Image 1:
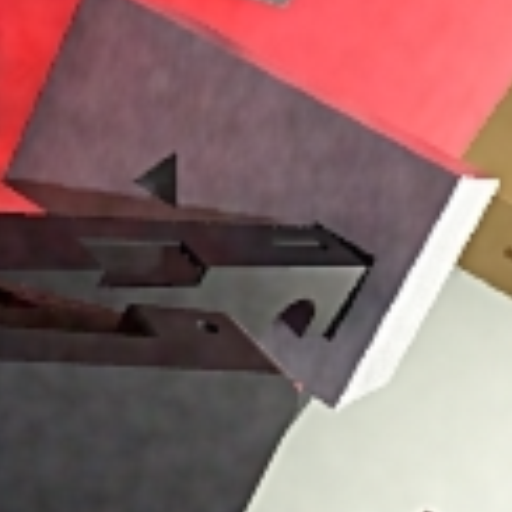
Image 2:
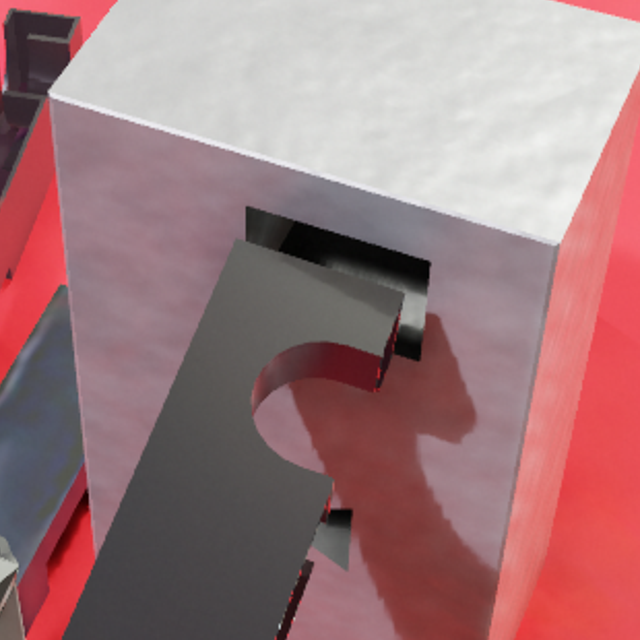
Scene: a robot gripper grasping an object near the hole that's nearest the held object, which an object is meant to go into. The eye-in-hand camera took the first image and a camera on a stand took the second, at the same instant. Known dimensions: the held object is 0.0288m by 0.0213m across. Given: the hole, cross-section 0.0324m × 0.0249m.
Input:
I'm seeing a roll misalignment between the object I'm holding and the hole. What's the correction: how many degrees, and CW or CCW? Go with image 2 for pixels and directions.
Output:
6.1° CCW
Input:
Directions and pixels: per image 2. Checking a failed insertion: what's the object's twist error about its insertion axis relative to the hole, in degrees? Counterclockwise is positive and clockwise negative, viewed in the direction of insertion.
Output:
-6.1°
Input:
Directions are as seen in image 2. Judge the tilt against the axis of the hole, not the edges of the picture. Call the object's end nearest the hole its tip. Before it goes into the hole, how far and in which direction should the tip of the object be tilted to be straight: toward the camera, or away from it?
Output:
9.7° away from the camera
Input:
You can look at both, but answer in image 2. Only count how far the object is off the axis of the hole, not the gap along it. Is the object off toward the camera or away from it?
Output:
toward
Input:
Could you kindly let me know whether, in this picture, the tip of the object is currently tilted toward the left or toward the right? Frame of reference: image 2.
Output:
The tip is tilted toward the left.
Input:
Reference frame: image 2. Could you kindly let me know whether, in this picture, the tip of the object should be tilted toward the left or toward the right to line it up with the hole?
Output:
The tip should be tilted toward the right.
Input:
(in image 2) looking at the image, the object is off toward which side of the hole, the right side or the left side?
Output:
the left side
